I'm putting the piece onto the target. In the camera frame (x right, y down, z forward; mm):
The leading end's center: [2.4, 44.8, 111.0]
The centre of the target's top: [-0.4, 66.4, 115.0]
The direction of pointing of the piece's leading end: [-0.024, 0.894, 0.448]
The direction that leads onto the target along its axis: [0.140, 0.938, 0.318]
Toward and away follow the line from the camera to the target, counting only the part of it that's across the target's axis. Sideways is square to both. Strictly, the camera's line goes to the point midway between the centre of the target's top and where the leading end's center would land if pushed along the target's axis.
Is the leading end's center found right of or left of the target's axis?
right

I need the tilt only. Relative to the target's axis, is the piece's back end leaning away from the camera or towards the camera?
towards

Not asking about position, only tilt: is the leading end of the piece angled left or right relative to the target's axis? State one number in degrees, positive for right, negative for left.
-8

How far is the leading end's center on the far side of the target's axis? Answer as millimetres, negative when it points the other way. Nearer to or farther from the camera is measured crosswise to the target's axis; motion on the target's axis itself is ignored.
2.3
